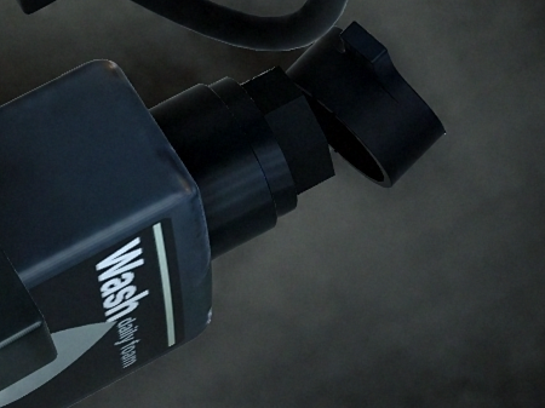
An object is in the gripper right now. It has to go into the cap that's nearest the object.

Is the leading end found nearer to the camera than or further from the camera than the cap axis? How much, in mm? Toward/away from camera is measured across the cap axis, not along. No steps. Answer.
nearer, 9.2 mm
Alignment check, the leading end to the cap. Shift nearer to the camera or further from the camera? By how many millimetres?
further, 9.2 mm
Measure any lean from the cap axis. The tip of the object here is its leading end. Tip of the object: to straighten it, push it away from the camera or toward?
Toward
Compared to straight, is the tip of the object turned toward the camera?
No
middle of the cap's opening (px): [334, 133]
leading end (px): [301, 122]
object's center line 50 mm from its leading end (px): [70, 243]
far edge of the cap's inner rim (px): [326, 141]
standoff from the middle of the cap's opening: 4.7 mm
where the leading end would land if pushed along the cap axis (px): [318, 105]
